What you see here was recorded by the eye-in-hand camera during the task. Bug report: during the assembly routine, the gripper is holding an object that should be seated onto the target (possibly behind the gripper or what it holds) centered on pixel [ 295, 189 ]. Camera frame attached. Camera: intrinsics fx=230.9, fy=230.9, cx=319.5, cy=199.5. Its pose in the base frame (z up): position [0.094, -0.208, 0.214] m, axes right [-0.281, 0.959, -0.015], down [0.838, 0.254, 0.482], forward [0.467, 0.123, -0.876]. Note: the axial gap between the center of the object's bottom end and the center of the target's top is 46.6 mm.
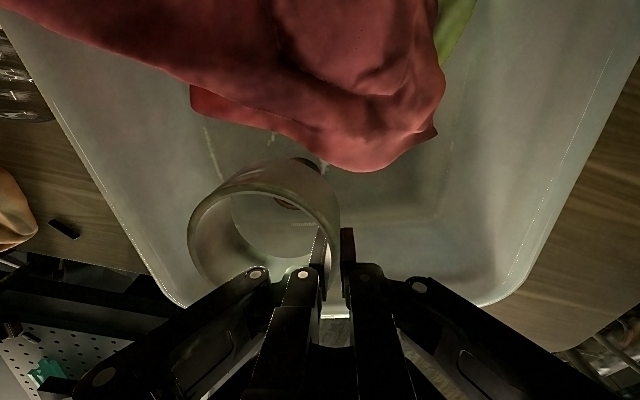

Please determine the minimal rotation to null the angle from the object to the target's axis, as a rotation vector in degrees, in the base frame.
[-4, 2, 0]

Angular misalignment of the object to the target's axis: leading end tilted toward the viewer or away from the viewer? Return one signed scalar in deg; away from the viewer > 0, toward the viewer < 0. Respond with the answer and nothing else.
1.6

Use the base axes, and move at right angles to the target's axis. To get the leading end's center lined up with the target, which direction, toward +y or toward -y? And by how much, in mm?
+y, 5.2 mm

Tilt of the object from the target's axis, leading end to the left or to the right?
Right

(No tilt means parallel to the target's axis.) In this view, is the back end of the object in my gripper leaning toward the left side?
Yes

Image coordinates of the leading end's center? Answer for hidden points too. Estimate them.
(281, 216)

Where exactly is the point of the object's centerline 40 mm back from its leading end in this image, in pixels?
(265, 251)

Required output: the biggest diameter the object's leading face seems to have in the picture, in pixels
119 px

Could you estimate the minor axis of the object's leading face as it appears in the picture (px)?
102 px

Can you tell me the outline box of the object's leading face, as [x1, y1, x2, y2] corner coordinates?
[224, 157, 340, 262]

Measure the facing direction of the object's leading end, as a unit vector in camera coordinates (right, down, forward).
[0.08, -0.44, 0.90]

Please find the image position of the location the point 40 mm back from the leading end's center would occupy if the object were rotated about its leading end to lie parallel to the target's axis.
(270, 254)
